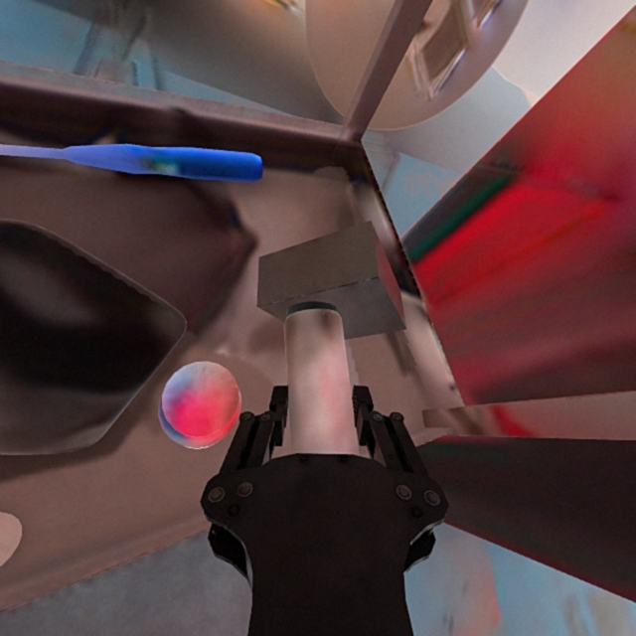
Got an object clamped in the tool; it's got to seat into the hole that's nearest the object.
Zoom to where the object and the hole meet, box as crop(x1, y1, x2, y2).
crop(120, 200, 450, 530)
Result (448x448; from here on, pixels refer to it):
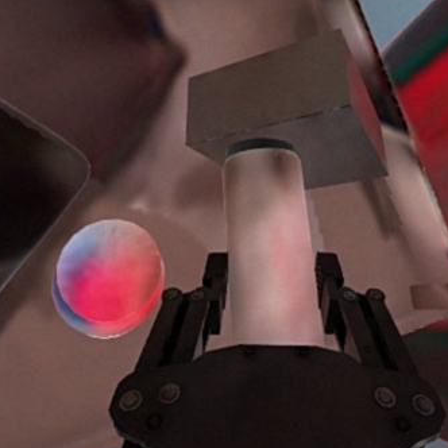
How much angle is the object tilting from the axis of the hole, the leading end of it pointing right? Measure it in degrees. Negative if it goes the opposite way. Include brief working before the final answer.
Leading end at (261,159)
50 mm back along its center line: (270,262)
If it were straight, that would be at (264,262)
The difference has a component of 6.4 px right
At about 2.19 px/mm, that's 6.4 / 2.19 = 2.9 mm
Its back end leans asin(2.9 / 50) = 3° that way, so its leading end points left
Answer: -3
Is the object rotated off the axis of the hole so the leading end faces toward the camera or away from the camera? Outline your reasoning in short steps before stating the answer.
If it were straight, the object would be seen about 69° from end-on
It's seen about 73° from end-on
Its back end leans 73 - 69 = 4° away from the camera, so its leading end points toward the camera
Answer: toward
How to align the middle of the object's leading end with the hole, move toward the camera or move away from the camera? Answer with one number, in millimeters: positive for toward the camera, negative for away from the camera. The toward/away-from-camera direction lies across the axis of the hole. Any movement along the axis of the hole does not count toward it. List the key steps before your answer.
Leading end at (261,159), hole at (260,153)
Gap along the axis ≈ 12.9 mm
Pushed straight in, it lands at (260,136)
Its miss has a component of 16.7 px toward the camera
Scale that way ≈ 0.74 px/mm
Offset = 16.7 / 0.74 = 22.6 mm
Answer: -22.6
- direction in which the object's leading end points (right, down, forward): [-0.10, -0.95, 0.28]
